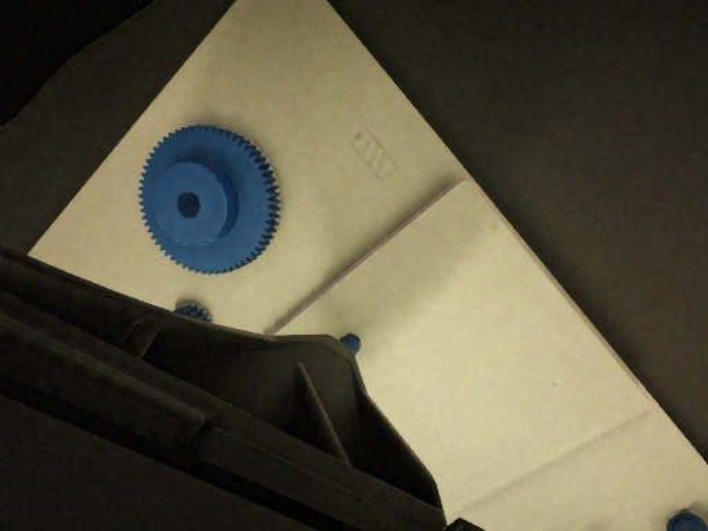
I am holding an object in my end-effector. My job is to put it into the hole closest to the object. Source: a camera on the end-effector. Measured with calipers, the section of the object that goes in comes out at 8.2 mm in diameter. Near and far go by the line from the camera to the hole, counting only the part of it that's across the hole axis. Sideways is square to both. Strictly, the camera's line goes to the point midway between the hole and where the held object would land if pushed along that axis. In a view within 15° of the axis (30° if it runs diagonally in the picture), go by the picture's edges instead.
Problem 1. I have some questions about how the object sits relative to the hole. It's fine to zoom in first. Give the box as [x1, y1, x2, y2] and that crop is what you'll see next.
[280, 280, 420, 420]
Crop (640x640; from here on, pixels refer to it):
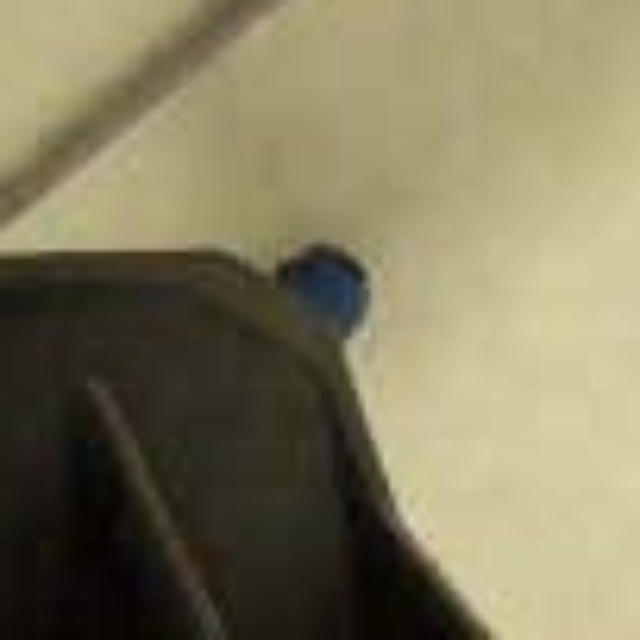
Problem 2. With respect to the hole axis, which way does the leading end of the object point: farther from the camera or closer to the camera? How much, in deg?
Hard to tell from this view: probably between 19.0 degrees closer and 17.0 degrees farther. A closer look or another angle would help.
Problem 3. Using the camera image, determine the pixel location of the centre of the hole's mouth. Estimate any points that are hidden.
(319, 293)
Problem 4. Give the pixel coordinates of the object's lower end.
(317, 297)
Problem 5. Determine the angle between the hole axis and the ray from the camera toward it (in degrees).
25.9 degrees
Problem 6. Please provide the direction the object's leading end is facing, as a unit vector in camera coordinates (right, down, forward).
[0.25, -0.26, 0.93]
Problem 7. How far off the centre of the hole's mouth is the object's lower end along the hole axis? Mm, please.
1.7 mm
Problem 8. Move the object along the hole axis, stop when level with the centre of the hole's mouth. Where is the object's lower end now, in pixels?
(321, 289)
